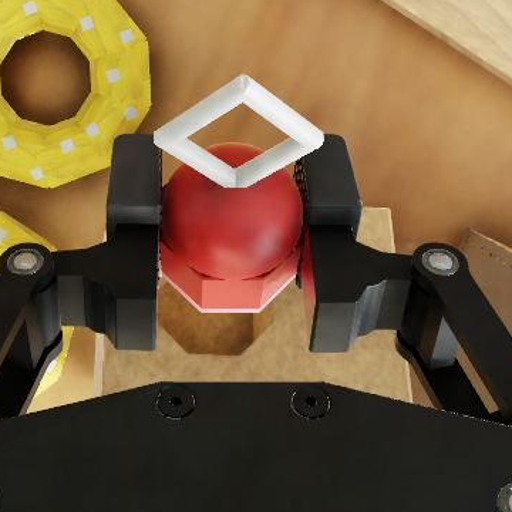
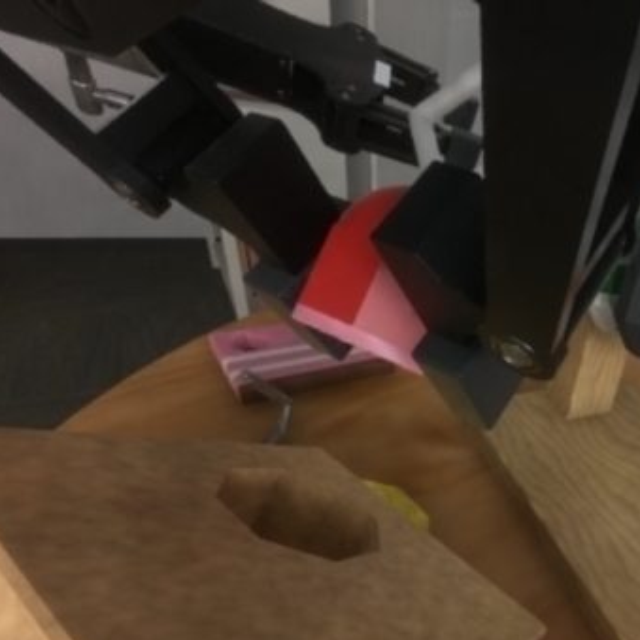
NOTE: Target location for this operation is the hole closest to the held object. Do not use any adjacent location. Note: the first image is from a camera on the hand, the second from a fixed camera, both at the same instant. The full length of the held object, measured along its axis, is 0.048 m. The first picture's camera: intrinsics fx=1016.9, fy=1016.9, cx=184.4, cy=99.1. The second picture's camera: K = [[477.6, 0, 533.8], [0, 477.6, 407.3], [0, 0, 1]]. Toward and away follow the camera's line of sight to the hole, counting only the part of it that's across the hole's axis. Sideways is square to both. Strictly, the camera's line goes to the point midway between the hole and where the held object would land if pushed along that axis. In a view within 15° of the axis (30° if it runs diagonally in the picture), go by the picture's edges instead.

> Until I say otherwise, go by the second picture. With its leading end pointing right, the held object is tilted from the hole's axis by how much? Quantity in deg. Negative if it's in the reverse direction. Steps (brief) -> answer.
Leading end at (373, 353)
30 mm back along its center line: (460, 162)
If it were straight, that would be at (479, 165)
The difference has a component of 18.7 px left
At about 7.62 px/mm, that's 18.7 / 7.62 = 2.5 mm
Its tail end leans asin(2.5 / 30) = 5° that way, so its leading end points right
Answer: +5
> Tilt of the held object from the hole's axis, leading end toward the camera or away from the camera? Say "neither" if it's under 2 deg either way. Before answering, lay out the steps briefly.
If it were straight, the held object would be seen about 83° from end-on
It's seen about 89° from end-on
Its tail end leans 89 - 83 = 6° away from the camera, so its leading end points toward the camera
Answer: Toward
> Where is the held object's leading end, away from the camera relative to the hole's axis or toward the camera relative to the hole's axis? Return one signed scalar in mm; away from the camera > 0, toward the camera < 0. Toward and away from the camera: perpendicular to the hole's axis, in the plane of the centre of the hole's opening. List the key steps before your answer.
The second picture: leading end at (373, 353), hole at (306, 509)
The first picture: leading end at (228, 250), hole at (212, 294)
Let g be the gap along the axis, d the offset away from the second picture's camera, and s the offset to the right in the second picture
s ≈ -2.5 mm
In the second picture it looks 22.5 mm out along the axis: 0.91 g + 0.42 d + 0.01 s = 22.5
In the first picture it looks -0.4 mm across the axis (right is positive): -0.86 d + 0.5 s = -0.4
Solving: g = 25.2 mm, d = -1.0 mm
Answer: -1.0
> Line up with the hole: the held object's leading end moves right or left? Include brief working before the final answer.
Leading end at (373, 353), hole at (306, 509)
Gap along the axis ≈ 25.2 mm
Pushed straight in, it lands at (288, 505)
Its miss has a component of 18.1 px left
Scale that way ≈ 7.27 px/mm
Offset = 18.1 / 7.27 = 2.5 mm
Answer: Right
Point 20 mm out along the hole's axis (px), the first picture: (230, 251)
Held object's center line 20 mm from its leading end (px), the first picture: (233, 191)
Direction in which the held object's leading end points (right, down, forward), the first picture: [0.00, 0.56, 0.83]
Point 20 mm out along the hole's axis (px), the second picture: (372, 392)
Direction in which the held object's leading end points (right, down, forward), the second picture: [-0.41, 0.91, -0.02]
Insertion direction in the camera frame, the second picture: [-0.50, 0.86, 0.05]
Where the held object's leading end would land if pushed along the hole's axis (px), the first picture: (205, 305)
